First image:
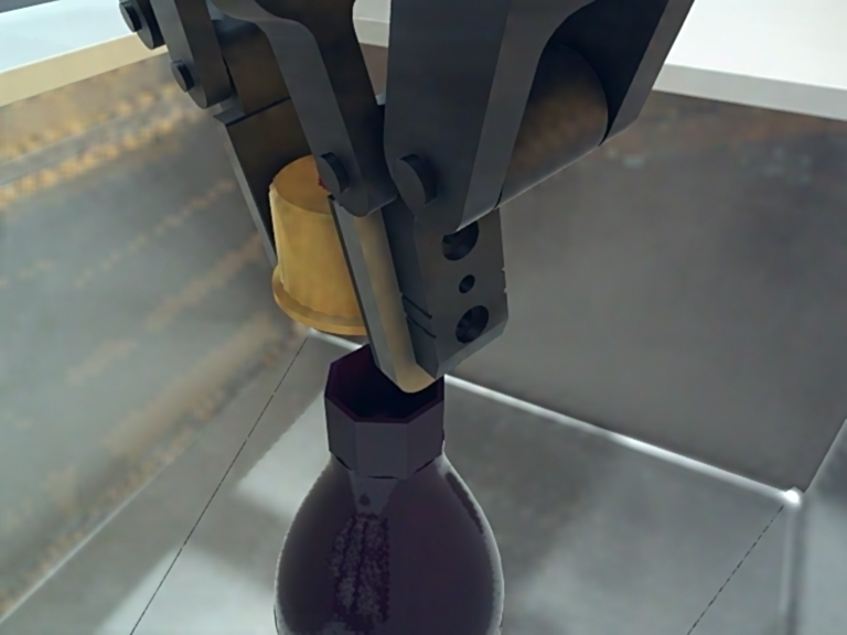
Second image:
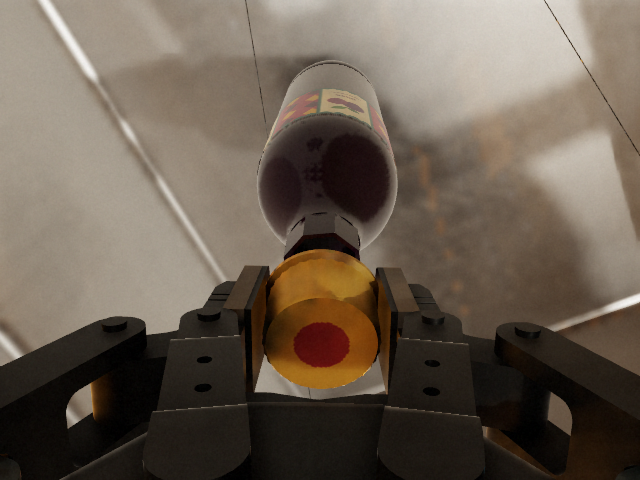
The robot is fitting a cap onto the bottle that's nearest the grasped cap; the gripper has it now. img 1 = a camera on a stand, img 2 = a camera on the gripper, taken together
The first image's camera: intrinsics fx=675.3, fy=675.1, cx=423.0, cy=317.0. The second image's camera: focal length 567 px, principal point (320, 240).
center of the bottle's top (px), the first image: (385, 380)
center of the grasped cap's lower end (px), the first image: (365, 281)
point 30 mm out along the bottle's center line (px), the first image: (382, 256)
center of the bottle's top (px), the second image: (322, 267)
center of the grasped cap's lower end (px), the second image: (321, 301)
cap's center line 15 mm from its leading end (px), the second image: (321, 333)
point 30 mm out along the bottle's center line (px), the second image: (320, 320)
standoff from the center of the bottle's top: 2.6 cm
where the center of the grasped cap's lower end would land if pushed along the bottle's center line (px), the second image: (324, 257)
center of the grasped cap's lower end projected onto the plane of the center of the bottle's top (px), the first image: (369, 386)
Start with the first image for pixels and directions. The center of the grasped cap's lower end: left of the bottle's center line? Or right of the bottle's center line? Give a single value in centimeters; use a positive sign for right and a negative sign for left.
-0.3
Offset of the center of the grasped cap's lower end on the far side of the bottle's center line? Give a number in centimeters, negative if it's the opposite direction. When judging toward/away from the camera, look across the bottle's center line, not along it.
-0.2
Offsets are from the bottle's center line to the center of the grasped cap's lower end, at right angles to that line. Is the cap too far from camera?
No
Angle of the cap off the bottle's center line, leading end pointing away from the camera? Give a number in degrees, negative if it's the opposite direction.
-2
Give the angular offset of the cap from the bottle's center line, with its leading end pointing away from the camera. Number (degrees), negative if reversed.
-2
